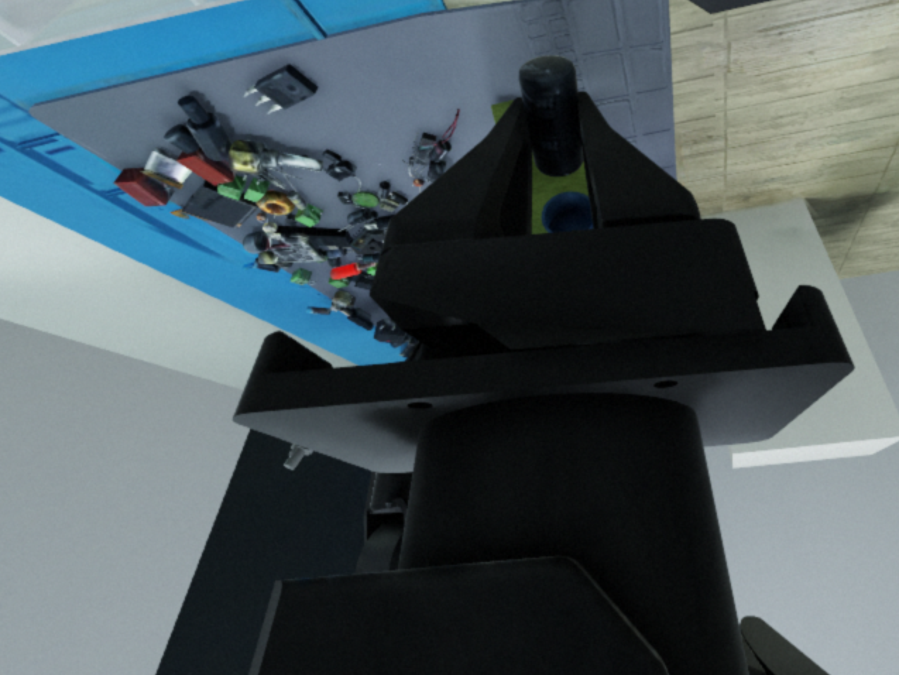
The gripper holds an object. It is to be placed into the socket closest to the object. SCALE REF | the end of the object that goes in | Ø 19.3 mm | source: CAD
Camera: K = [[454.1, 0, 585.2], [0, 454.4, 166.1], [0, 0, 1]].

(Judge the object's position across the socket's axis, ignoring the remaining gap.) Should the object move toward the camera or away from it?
toward
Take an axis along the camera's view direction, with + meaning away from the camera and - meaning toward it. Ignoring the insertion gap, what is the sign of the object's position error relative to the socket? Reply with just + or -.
+
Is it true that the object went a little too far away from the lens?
Yes
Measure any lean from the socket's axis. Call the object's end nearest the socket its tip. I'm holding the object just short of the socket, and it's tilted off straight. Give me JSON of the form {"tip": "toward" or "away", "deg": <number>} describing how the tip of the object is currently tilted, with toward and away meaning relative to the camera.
{"tip": "toward", "deg": 11}
